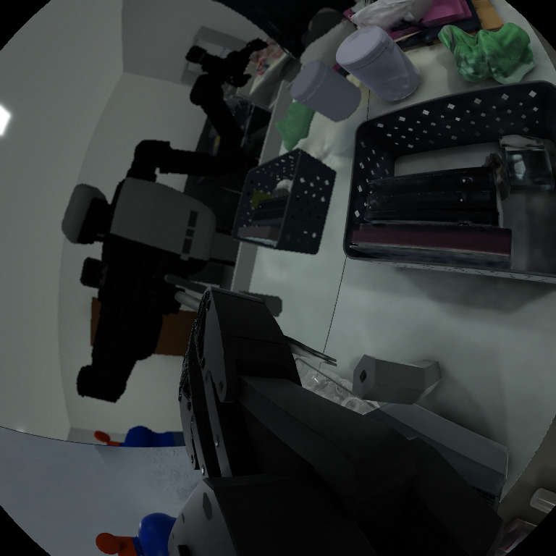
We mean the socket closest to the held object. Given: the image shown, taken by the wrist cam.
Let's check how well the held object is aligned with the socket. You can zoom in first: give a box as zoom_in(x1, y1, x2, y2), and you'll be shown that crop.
zoom_in(300, 320, 400, 420)
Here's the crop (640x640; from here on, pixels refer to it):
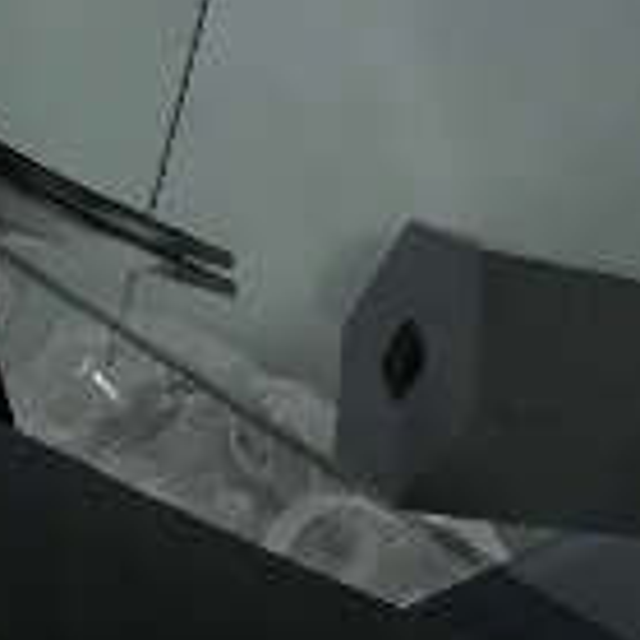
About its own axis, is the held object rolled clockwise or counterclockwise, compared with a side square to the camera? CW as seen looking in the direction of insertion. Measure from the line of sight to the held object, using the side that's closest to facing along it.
Clockwise
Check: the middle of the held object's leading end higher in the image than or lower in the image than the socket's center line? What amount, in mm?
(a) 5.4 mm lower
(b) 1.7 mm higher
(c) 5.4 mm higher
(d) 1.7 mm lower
c
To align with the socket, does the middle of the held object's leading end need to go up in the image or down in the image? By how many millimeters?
Down, 5.4 mm
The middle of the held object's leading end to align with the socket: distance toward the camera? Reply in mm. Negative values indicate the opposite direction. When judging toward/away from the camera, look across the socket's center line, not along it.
3.9
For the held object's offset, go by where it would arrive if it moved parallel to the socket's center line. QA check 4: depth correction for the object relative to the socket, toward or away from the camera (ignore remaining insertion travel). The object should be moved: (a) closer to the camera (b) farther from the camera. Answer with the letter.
a
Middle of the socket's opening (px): (403,359)
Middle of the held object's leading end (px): (233,275)
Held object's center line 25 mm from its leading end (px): (31,199)
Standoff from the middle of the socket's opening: 21.4 mm
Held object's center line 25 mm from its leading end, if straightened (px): (22,226)
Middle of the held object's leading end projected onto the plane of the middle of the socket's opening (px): (397,310)
